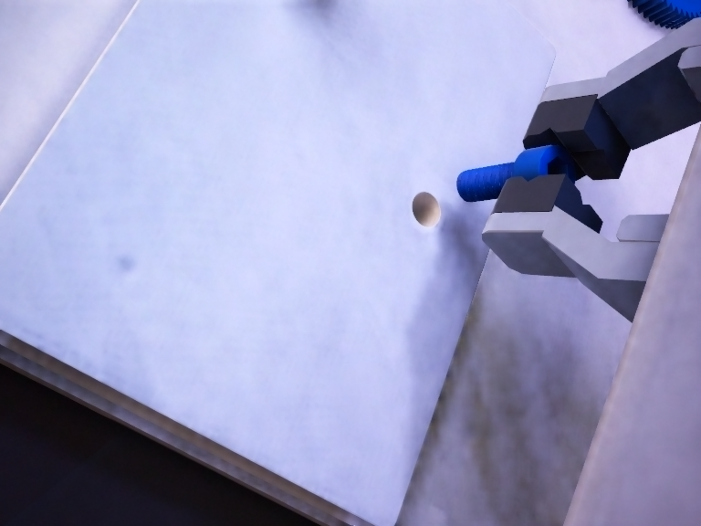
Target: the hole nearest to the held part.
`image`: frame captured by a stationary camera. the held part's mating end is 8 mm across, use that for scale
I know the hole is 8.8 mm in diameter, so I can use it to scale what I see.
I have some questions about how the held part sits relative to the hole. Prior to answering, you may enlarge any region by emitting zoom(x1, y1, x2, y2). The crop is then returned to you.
zoom(400, 80, 610, 290)
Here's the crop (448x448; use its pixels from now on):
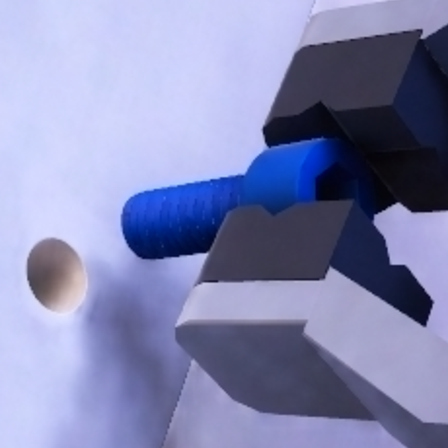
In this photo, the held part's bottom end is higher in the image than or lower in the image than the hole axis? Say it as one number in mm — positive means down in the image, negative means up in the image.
-1.8
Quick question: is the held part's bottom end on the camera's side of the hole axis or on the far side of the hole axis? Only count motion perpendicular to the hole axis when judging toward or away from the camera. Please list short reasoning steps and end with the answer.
Leading end at (146, 225), hole at (57, 275)
Gap along the axis ≈ 9.2 mm
Pushed straight in, it lands at (94, 245)
Its miss has a component of 45.4 px away from the camera
Scale that way ≈ 6.27 px/mm
Offset = 45.4 / 6.27 = 7.2 mm
Final answer: far side
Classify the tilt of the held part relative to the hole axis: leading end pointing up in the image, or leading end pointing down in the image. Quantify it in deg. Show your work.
Leading end at (146, 225)
20 mm back along its center line: (279, 206)
If it were straight, that would be at (271, 178)
The difference has a component of 29.0 px down in the image
At about 9.38 px/mm, that's 29.0 / 9.38 = 3.1 mm
Its back end leans asin(3.1 / 20) = 9° that way, so its leading end points up in the image
Final answer: up, 9°
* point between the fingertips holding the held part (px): (259, 213)
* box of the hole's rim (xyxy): [27, 239, 86, 312]
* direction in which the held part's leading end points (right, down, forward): [-0.59, 0.03, 0.81]
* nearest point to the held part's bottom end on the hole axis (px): (108, 256)
